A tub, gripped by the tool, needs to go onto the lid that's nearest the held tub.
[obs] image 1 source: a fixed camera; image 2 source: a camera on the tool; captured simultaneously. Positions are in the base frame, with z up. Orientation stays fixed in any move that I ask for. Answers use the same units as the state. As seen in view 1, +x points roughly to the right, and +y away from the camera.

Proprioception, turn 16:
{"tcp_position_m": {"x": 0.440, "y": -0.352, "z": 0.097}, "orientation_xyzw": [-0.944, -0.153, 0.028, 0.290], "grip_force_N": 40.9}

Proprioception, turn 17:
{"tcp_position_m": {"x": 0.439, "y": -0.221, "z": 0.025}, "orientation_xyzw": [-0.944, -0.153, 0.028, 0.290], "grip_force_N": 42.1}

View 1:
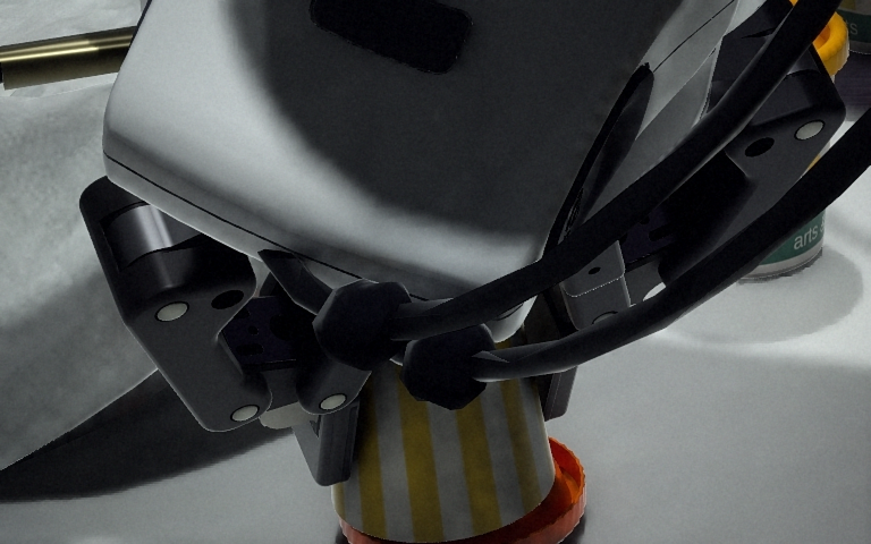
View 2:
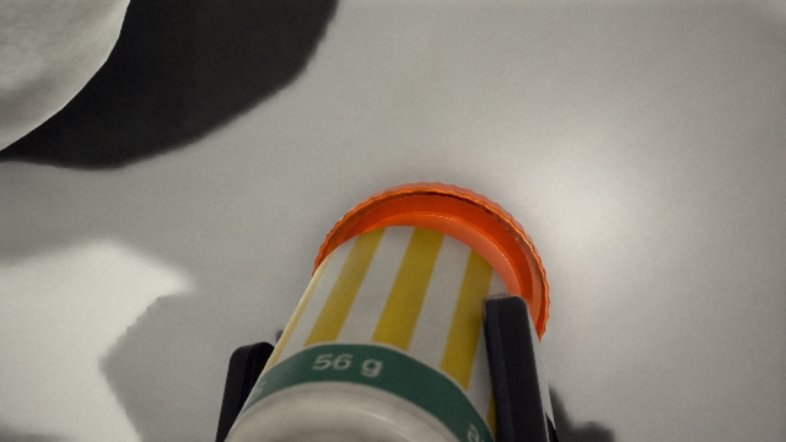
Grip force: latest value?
42.1 N
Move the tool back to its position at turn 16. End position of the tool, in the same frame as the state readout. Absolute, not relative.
{"x": 0.440, "y": -0.352, "z": 0.097}
